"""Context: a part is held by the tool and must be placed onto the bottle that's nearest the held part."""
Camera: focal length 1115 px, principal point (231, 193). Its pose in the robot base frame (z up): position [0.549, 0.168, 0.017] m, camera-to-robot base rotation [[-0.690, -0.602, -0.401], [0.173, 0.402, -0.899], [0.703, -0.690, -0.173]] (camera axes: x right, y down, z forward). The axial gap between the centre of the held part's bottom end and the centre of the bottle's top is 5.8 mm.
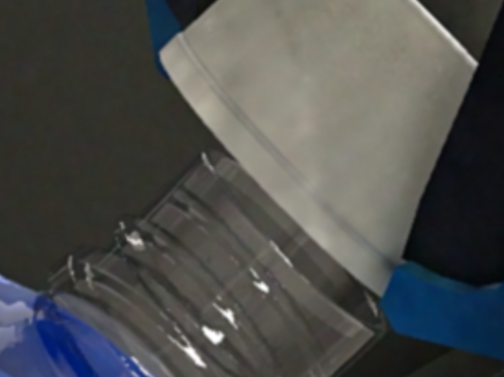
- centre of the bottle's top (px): (297, 234)
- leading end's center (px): (283, 177)
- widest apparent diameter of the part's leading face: 355 px
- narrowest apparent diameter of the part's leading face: 40 px
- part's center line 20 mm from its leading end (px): (410, 56)
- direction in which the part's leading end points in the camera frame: [-0.71, 0.69, 0.15]
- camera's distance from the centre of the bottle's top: 14.5 cm
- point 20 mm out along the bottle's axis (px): (409, 126)
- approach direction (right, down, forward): [-0.70, 0.69, 0.17]
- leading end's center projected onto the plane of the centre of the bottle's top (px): (248, 212)
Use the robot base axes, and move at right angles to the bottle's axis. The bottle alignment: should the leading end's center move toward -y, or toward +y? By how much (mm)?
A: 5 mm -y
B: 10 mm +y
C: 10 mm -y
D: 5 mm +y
C
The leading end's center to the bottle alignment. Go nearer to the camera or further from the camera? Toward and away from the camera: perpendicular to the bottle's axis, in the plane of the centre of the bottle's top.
further
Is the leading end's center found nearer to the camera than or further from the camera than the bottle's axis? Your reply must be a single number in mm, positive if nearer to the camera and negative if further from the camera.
14
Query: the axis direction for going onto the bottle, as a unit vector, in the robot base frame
[0.00, 0.00, -1.00]
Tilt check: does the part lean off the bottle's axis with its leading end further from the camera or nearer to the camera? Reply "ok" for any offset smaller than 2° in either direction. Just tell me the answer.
ok
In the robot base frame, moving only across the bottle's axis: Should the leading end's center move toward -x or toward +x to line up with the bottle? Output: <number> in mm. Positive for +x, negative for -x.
-12
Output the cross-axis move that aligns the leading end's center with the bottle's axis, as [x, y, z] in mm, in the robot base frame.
[-11.9, -10.1, 0.0]
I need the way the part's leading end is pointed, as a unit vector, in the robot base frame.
[0.02, 0.01, -1.00]
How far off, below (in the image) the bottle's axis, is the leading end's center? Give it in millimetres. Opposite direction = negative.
-6
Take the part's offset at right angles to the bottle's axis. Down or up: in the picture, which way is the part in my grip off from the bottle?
up
